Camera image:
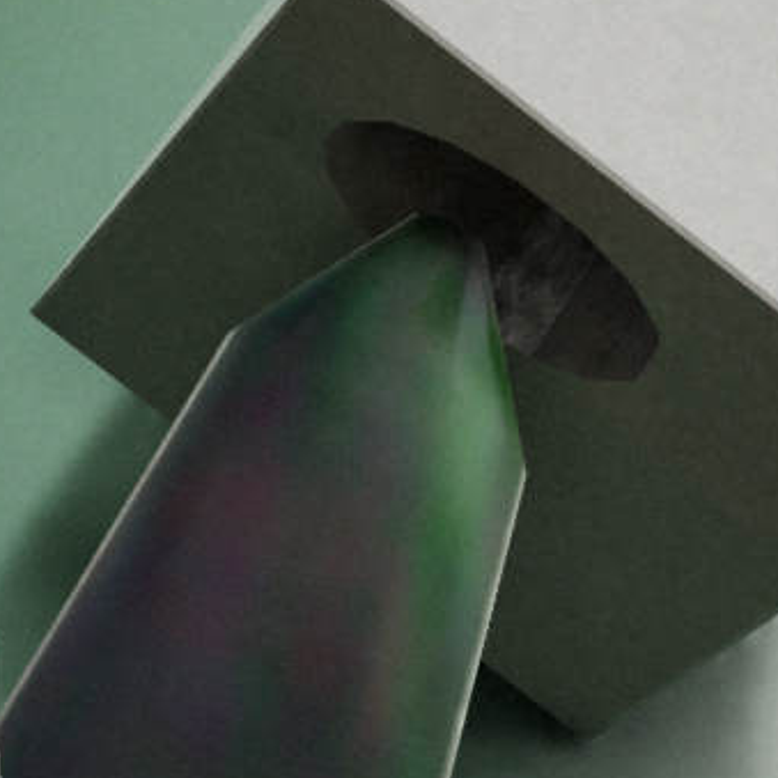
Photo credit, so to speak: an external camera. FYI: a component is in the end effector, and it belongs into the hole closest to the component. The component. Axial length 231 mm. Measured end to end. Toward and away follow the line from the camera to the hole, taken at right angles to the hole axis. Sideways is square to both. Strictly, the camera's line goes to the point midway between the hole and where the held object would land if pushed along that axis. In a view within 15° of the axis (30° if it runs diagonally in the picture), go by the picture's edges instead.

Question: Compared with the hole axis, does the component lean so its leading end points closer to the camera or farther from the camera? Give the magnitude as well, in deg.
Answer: Closer, 2.0 degrees

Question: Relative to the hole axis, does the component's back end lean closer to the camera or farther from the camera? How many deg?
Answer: Farther, 2.0 degrees

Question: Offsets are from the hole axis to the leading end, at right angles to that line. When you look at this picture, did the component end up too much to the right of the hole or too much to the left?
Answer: left

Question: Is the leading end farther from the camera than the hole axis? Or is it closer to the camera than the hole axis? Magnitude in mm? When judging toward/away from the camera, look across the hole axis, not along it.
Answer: Closer, 0.9 mm

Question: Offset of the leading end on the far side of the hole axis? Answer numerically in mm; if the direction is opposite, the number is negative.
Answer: -0.9

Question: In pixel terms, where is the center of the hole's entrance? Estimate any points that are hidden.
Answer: x=491, y=252

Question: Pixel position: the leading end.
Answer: x=448, y=234

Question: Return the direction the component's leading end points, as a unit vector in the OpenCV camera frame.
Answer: [0.33, -0.81, 0.48]

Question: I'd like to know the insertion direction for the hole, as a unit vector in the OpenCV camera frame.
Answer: [0.48, -0.71, 0.52]

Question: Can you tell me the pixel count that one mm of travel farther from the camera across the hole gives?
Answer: 5.5

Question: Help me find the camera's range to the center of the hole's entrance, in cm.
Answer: 40.8 cm

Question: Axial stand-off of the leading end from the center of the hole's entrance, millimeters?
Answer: 1.7 mm

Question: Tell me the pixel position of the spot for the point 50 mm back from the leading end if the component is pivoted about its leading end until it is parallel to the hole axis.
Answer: x=179, y=618

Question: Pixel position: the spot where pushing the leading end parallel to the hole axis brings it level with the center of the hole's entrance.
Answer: x=456, y=222
